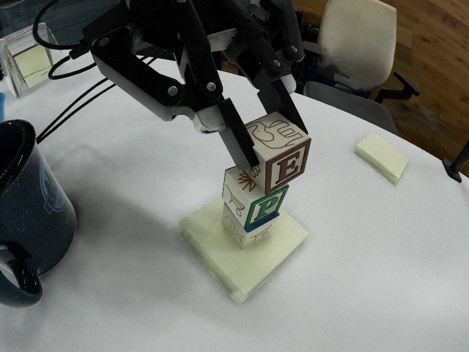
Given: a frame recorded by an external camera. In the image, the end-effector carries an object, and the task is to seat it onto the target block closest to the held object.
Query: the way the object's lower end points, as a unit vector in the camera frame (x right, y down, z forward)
[0.09, 0.61, 0.79]

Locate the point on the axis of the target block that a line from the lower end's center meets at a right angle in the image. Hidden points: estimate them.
(259, 172)

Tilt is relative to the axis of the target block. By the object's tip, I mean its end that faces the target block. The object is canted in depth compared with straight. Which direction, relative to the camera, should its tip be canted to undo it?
Toward the camera

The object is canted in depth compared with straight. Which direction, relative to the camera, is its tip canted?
Away from the camera

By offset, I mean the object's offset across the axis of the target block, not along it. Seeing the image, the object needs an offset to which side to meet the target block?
The left

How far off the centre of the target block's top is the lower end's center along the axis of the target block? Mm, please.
4.8 mm

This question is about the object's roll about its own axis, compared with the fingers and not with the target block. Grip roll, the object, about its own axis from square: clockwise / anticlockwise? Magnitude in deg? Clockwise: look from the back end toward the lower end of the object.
2° clockwise

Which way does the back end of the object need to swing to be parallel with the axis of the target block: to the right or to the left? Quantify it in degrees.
9° right

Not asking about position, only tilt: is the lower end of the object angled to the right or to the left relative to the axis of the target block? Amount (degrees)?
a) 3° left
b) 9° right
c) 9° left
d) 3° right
b

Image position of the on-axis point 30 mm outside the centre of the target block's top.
(268, 139)

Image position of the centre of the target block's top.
(257, 177)

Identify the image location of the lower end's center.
(271, 168)

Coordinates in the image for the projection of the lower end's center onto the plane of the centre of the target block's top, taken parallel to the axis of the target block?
(269, 173)

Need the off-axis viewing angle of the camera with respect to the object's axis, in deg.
39

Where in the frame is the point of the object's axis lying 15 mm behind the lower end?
(271, 151)

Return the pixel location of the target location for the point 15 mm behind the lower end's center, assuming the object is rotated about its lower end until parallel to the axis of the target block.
(276, 149)

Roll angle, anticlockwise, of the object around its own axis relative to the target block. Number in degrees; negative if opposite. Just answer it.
-2

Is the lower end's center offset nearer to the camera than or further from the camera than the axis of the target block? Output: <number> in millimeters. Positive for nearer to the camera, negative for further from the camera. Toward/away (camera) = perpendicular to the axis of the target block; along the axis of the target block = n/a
-6.3
